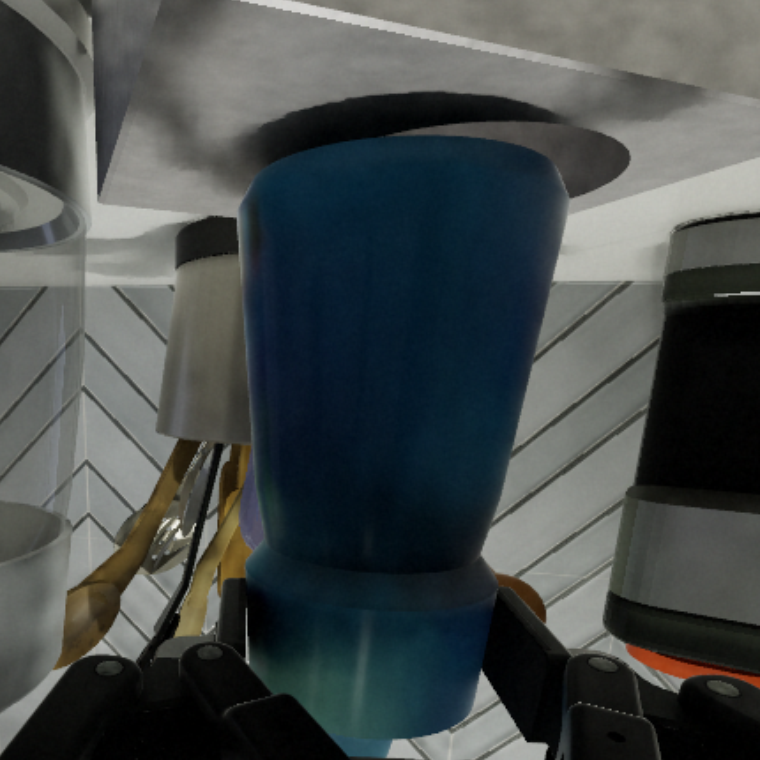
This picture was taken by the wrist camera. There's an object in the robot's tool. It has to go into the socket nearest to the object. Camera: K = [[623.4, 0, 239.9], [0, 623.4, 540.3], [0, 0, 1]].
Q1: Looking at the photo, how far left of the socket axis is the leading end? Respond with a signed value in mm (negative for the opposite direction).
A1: 13.5

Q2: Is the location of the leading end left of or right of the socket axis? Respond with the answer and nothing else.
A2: Left

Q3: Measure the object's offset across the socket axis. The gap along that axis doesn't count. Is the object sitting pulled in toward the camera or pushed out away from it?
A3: Pulled in toward the camera, 16.3 mm.

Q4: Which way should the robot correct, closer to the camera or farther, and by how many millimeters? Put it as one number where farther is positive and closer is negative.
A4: +16.3 mm

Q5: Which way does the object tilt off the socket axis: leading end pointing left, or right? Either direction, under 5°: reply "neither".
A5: neither

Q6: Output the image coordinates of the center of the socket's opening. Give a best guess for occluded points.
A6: (456, 181)

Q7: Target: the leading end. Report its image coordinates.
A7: (396, 190)

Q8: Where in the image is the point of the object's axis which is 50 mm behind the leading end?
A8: (379, 414)

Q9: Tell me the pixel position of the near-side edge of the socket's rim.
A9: (470, 122)

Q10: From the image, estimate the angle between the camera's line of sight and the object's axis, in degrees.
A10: 75°

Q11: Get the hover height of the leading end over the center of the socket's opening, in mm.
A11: 5.7 mm

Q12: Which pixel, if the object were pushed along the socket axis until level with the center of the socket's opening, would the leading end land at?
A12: (398, 162)
